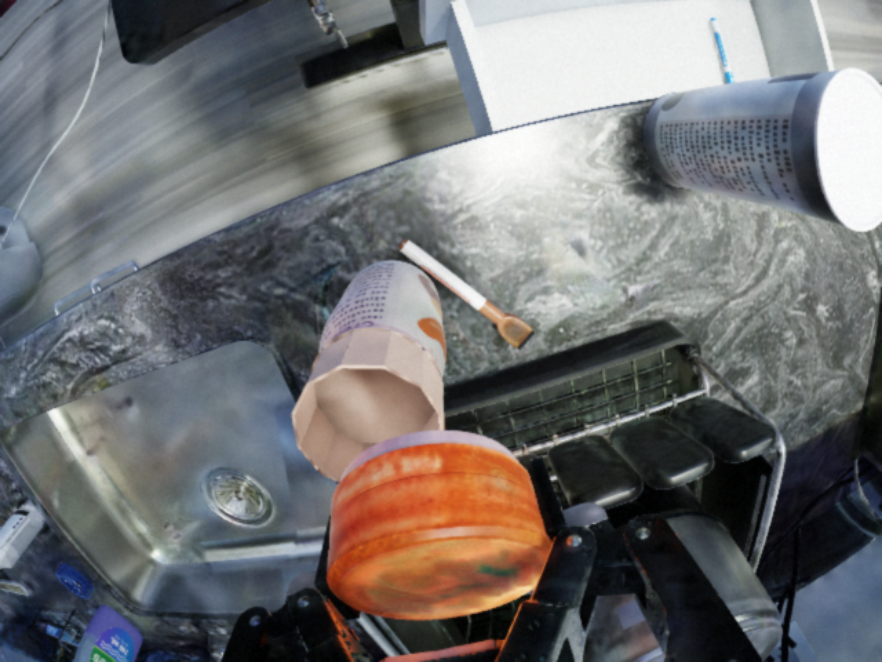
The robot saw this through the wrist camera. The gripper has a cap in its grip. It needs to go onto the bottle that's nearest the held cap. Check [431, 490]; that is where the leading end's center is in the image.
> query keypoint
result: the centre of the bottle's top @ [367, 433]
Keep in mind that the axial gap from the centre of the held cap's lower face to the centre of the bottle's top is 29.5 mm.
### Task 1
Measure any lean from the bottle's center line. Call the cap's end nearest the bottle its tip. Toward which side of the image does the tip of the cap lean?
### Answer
Left

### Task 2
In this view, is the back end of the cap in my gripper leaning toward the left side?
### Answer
No

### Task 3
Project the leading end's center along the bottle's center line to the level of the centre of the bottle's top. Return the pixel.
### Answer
[430, 442]

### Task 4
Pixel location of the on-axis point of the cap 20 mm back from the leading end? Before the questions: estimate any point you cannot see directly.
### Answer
[437, 538]

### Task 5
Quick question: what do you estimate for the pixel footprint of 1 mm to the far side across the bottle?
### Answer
2.0

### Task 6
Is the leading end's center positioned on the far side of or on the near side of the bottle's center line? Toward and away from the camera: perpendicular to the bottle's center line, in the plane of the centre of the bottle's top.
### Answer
far side

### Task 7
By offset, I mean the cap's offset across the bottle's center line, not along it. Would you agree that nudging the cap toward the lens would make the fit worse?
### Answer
No

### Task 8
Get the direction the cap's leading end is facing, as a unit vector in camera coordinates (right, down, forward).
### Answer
[-0.12, -0.58, 0.81]

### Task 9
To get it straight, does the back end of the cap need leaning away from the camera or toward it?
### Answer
Toward the camera

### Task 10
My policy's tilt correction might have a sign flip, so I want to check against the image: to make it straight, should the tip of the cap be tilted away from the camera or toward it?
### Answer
The tip should be tilted away from the camera.

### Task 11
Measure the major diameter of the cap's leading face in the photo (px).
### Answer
183

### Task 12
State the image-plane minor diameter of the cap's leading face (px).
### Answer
103
